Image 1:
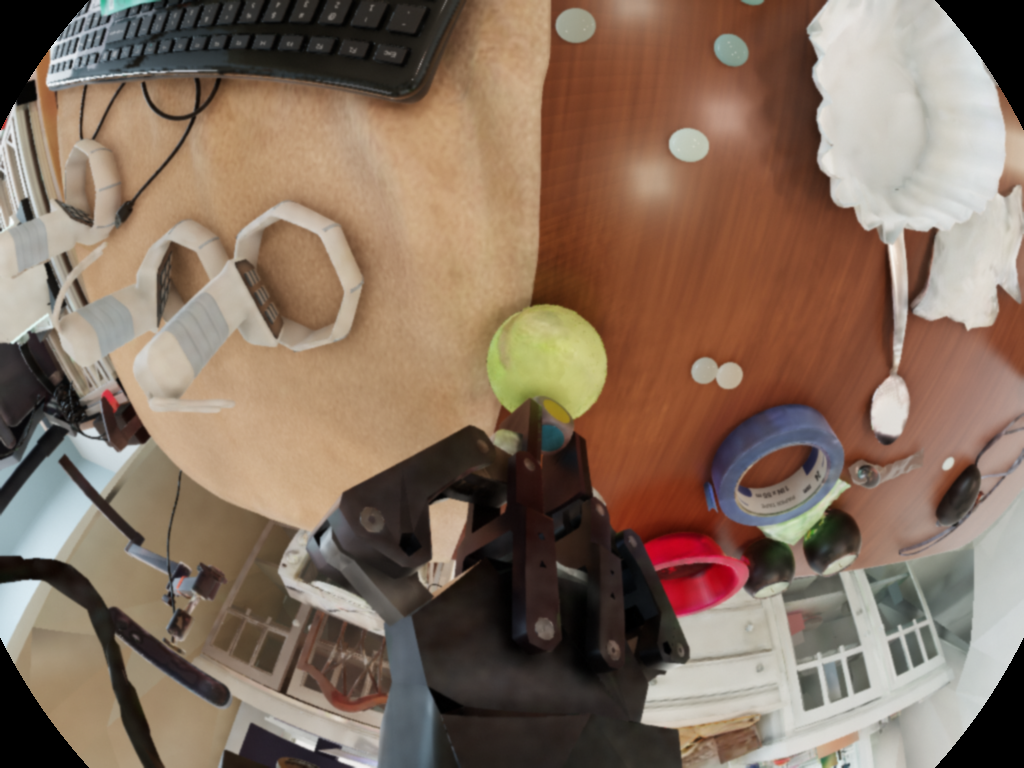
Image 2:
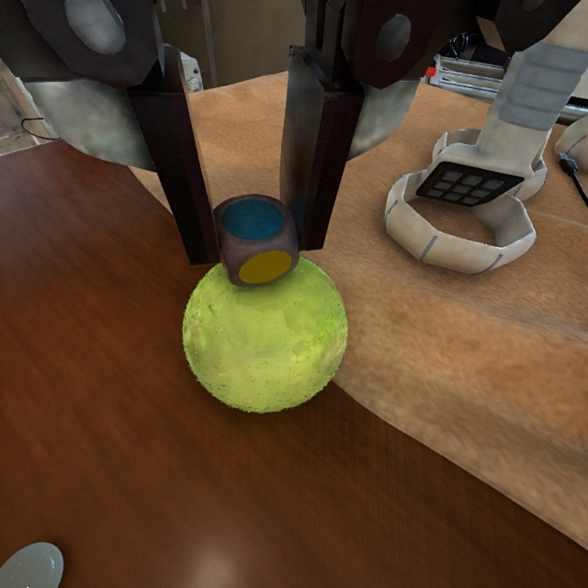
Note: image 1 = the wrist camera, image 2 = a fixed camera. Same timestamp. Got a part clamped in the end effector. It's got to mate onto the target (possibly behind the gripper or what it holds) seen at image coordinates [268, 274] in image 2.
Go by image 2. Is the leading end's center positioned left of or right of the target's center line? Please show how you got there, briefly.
Leading end at x=255, y=262, target at x=268, y=274
Gap along the axis ≈ 3.1 mm
Pushed straight on, it lands at x=255, y=268
Its miss has a component of 12.1 px left
Scale that way ≈ 3.15 px/mm
Offset = 12.1 / 3.15 = 3.8 mm
=> Left

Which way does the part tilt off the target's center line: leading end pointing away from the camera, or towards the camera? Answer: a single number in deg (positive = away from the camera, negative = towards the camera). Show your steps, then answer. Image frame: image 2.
If it were straight, the part would be seen about 44° from end-on
It's seen about 36° from end-on
Its back end leans 44 - 36 = 8° towards the camera, so its leading end points away from the camera
=> 8

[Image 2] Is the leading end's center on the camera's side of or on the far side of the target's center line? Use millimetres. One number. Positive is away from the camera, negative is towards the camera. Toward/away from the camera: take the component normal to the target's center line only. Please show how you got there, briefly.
Image 2: leading end at x=255, y=262, target at x=268, y=274
Image 1: leading end at x=543, y=413, target at x=543, y=401
Let g be the gap along the axis, d the offset away from image 2's camera, and s the offset to the right in image 2
s ≈ -3.8 mm
In image 2 it looks 4.0 mm out along the axis: 0.66 g + 0.75 d + 0.03 s = 4.0
In image 1 it looks 0.5 mm across the axis (right is positive): -0.76 d - 0.65 s = 0.5
Solving: g = 3.3 mm, d = 2.6 mm
=> 2.6
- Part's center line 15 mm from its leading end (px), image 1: x=544, y=432
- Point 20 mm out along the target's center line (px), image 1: x=540, y=430
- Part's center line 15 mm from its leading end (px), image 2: x=254, y=228
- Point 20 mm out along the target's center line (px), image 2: x=268, y=223
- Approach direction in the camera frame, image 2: [-0.08, 0.60, 0.79]
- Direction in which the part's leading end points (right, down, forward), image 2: [-0.10, 0.49, 0.86]
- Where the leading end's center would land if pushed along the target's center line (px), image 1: x=543, y=409

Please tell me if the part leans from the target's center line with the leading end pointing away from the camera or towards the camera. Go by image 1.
Away
